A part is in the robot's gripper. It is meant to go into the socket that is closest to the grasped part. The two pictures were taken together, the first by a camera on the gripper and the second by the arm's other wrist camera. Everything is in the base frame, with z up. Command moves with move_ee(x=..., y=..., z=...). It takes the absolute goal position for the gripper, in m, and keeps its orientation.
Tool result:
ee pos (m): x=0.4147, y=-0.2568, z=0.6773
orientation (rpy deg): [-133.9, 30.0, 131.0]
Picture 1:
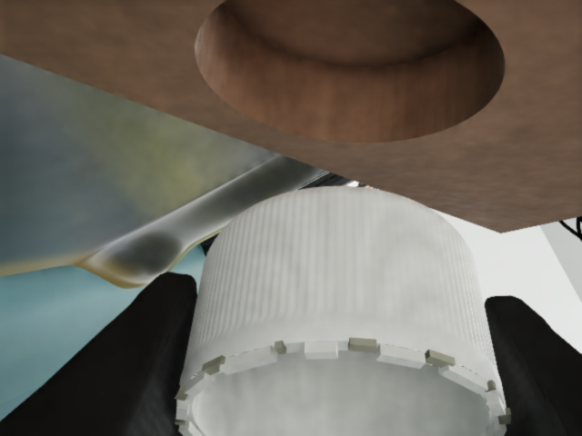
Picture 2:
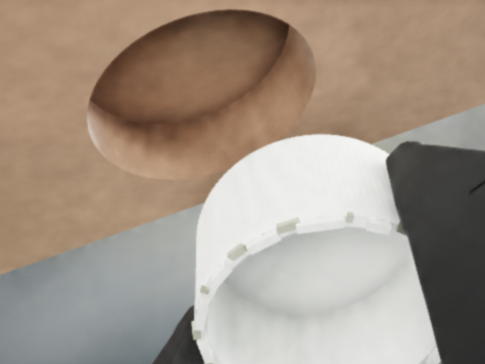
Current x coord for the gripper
0.4147 m
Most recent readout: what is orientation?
[-133.9, 30.0, 131.0]
